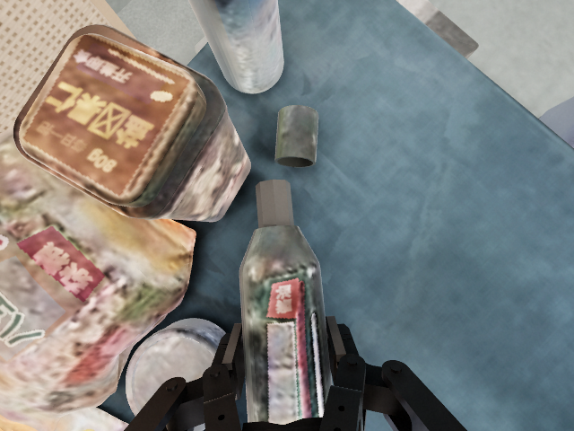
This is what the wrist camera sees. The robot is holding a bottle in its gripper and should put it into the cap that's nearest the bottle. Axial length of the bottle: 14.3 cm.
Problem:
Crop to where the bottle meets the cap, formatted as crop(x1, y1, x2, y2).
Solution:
crop(190, 110, 390, 310)
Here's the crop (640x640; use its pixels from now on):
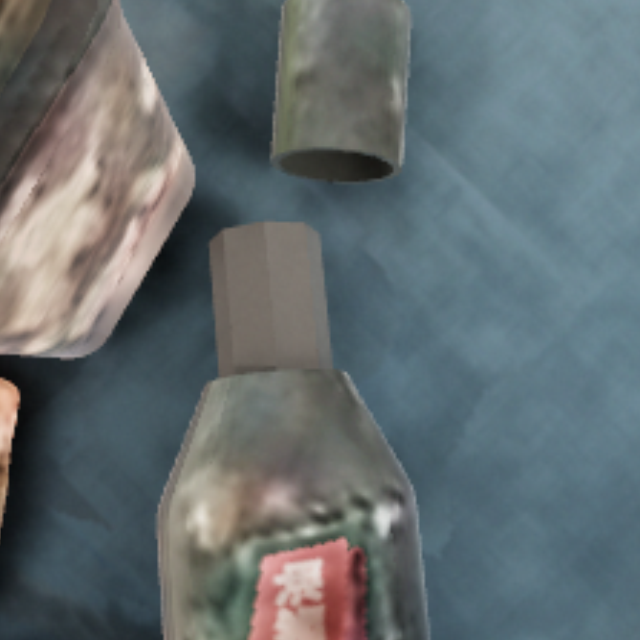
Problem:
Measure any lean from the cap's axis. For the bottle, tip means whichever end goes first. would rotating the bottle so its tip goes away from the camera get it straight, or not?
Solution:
no
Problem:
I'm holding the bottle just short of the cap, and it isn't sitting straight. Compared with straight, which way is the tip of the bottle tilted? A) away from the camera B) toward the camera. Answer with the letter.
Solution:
A
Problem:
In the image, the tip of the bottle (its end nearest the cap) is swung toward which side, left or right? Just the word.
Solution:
left
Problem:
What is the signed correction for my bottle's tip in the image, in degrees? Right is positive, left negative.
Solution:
8.7°
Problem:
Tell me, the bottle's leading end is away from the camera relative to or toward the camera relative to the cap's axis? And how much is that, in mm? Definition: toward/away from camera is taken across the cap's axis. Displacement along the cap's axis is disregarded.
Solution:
Can't tell exactly from this view: somewhere between 7.0 mm toward and 3.0 mm away. A closer look or another angle would help.
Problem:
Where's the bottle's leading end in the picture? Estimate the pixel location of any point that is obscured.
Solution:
(264, 237)
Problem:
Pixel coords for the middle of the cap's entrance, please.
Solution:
(336, 166)
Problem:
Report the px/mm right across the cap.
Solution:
4.8
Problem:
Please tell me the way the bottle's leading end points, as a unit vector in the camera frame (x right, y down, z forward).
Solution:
[-0.09, -0.98, 0.16]
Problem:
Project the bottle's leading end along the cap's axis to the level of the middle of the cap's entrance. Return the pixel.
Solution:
(270, 157)
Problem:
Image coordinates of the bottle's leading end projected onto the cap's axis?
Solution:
(331, 244)
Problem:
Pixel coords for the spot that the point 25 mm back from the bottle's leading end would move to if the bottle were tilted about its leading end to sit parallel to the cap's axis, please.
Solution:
(255, 360)
